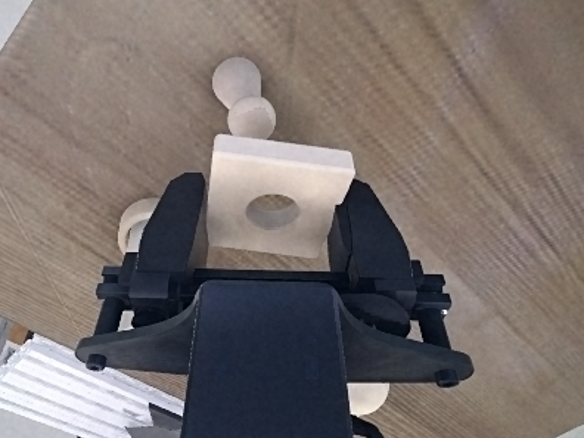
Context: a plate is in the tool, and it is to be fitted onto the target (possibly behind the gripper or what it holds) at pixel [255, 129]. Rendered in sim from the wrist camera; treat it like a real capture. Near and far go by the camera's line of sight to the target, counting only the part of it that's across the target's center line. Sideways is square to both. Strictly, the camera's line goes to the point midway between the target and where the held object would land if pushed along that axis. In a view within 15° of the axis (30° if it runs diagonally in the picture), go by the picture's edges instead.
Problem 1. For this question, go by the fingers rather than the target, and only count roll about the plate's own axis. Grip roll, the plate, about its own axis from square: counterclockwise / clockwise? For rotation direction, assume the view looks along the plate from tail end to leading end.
clockwise

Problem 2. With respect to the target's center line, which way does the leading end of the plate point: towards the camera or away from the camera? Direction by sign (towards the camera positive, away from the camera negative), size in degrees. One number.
10

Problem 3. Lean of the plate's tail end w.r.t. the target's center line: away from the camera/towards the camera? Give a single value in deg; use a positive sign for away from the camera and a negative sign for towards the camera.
10

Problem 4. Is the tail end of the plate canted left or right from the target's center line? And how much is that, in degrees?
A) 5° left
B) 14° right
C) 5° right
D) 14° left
D

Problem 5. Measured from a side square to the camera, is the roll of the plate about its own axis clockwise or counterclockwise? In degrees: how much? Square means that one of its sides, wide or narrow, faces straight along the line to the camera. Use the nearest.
10° clockwise

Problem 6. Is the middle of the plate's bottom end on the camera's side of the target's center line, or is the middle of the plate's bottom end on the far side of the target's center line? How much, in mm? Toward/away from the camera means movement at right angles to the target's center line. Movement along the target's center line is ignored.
9.2 mm to the far side

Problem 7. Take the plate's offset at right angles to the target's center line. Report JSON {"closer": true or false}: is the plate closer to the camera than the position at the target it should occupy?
{"closer": false}
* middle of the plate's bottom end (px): (271, 191)
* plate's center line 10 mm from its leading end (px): (271, 212)
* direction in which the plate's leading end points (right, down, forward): [0.07, -0.74, 0.66]
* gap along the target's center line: 32.2 mm
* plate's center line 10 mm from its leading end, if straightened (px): (277, 206)
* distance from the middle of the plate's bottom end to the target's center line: 9.6 mm
